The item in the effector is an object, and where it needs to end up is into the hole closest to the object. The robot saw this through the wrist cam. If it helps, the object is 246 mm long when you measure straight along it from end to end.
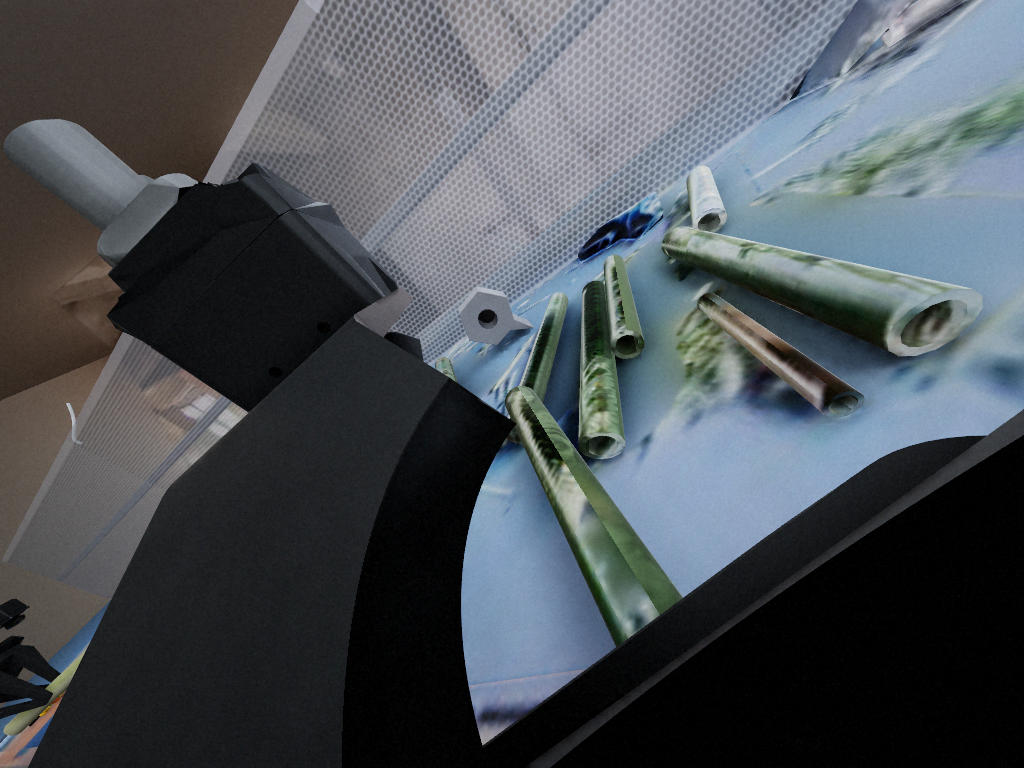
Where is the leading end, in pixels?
(520, 401)
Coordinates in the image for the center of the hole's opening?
(487, 319)
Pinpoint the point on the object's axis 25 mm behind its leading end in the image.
(530, 416)
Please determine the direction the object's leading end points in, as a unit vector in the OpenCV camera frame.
[-0.22, -0.37, 0.90]
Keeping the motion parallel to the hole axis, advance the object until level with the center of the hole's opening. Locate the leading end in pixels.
(494, 327)
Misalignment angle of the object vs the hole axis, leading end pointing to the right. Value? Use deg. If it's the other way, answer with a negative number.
-5
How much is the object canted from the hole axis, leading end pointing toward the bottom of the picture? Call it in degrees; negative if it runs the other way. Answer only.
+2
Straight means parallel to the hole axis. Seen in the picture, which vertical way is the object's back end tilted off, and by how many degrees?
Up, 2°
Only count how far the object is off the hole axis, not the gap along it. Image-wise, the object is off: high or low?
Low
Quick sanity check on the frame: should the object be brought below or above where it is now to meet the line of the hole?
Above
